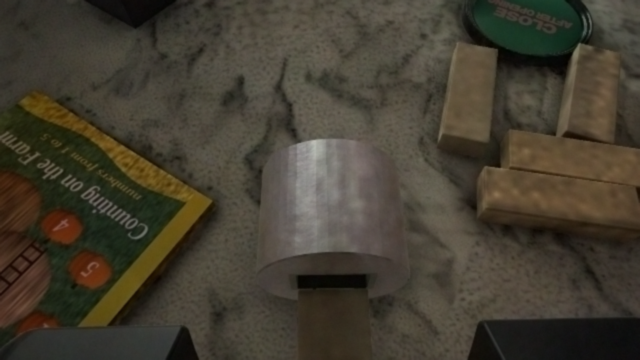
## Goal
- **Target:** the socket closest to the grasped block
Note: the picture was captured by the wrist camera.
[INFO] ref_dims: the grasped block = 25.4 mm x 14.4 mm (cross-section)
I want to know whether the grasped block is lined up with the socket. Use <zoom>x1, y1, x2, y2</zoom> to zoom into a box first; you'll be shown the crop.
<zoom>250, 210, 400, 360</zoom>
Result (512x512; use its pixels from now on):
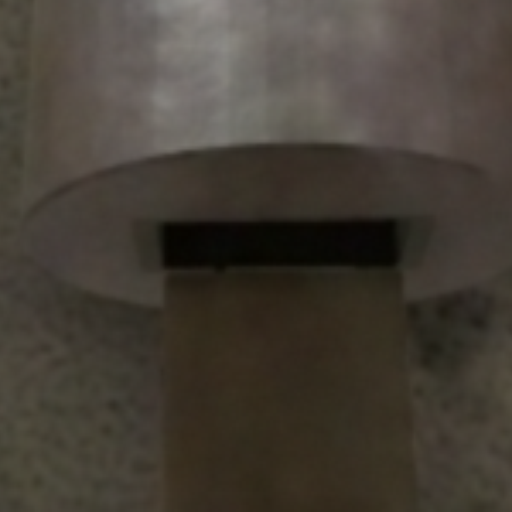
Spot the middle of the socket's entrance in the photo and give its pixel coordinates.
[282, 245]
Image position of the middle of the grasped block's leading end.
[284, 287]
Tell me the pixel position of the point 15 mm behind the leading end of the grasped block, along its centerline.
[287, 430]
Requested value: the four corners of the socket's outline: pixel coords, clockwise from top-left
[154, 222], [413, 219], [399, 265], [162, 268]
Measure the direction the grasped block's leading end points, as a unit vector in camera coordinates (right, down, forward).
[-0.01, -0.85, 0.52]
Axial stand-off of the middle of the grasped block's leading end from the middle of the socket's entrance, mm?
4 mm
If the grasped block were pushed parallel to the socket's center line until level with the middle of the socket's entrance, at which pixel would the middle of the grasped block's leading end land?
[283, 252]
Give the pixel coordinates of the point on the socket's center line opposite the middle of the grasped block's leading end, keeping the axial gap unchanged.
[283, 280]
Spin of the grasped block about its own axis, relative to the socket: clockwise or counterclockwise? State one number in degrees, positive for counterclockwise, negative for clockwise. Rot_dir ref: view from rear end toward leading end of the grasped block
2.2
